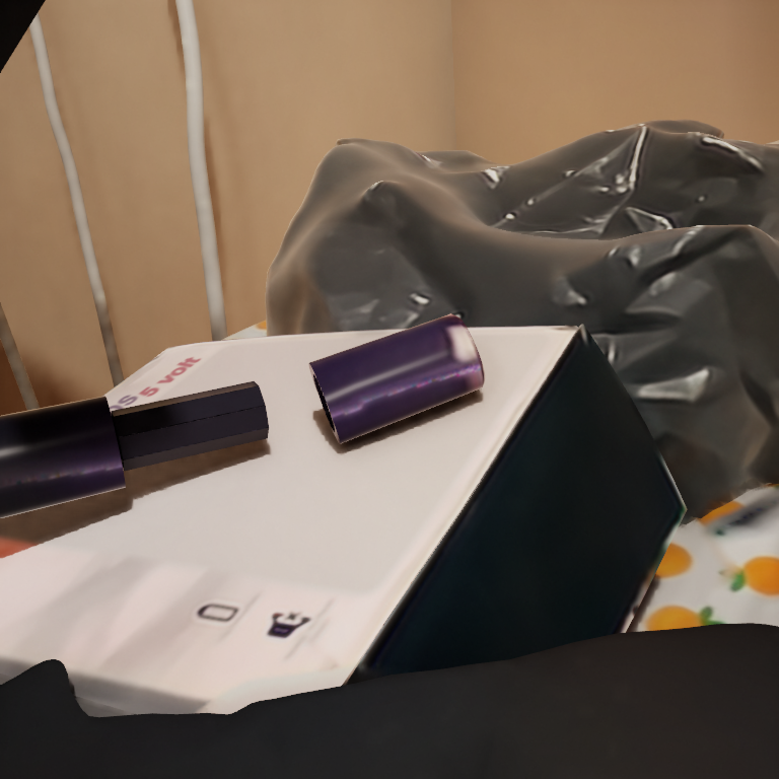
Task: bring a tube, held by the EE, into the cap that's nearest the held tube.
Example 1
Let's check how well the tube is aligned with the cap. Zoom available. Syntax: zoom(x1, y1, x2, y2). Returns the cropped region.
zoom(10, 160, 440, 590)
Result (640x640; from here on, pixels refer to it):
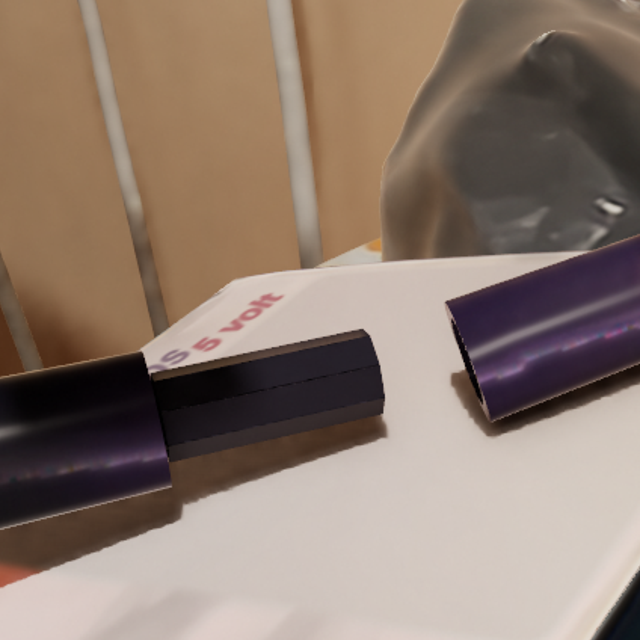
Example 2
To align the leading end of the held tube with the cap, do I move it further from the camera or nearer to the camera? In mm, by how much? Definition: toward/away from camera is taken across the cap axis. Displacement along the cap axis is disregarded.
Hard to tell from this view: probably between 11.0 mm nearer and 2.0 mm further. A closer look or another angle would help.
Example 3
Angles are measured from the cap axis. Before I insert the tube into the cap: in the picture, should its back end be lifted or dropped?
Dropped
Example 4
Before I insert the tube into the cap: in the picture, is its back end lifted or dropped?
Lifted
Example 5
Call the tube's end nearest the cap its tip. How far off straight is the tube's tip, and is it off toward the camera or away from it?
10°, away from the camera
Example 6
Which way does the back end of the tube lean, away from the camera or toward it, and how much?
Toward the camera, 10 degrees.
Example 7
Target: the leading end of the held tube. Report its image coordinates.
(372, 371)
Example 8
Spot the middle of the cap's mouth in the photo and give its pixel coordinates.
(467, 361)
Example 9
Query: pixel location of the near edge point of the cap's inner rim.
(471, 360)
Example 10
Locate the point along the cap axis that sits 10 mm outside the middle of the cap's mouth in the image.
(406, 383)
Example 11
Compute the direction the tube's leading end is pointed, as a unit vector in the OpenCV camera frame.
[0.93, -0.20, 0.30]
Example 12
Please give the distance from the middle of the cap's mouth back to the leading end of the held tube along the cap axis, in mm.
14.2
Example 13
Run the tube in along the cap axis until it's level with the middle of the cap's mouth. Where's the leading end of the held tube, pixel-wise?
(457, 340)
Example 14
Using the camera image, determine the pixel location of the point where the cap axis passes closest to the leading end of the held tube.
(381, 392)
